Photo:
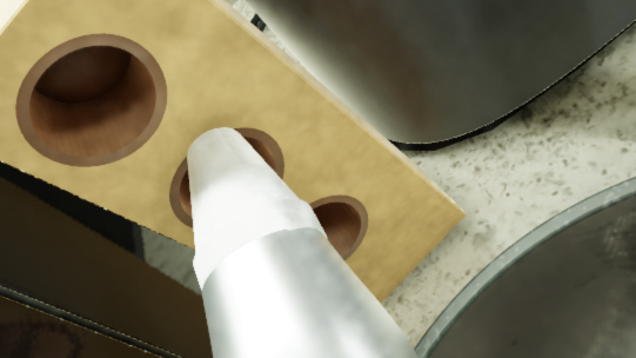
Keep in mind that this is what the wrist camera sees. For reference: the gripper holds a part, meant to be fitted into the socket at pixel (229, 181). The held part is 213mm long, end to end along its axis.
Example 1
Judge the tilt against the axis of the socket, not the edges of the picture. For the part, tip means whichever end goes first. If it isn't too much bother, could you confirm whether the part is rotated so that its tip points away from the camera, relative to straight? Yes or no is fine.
No
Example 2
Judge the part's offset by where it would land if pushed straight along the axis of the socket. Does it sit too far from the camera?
No.
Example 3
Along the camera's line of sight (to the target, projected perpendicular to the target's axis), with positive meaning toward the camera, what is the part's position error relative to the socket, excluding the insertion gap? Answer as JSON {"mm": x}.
{"mm": 21}
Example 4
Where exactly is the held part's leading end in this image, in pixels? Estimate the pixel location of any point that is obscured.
(212, 141)
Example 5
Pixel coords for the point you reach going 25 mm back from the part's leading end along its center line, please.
(240, 204)
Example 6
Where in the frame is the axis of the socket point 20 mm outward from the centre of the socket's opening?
(249, 215)
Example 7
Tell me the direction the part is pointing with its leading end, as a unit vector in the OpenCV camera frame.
[-0.43, -0.76, 0.48]
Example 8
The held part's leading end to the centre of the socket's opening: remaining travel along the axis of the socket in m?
0.004 m
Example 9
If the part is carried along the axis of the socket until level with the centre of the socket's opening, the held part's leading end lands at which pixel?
(208, 135)
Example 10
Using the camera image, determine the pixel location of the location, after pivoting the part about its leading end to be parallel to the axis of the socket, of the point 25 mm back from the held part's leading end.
(238, 185)
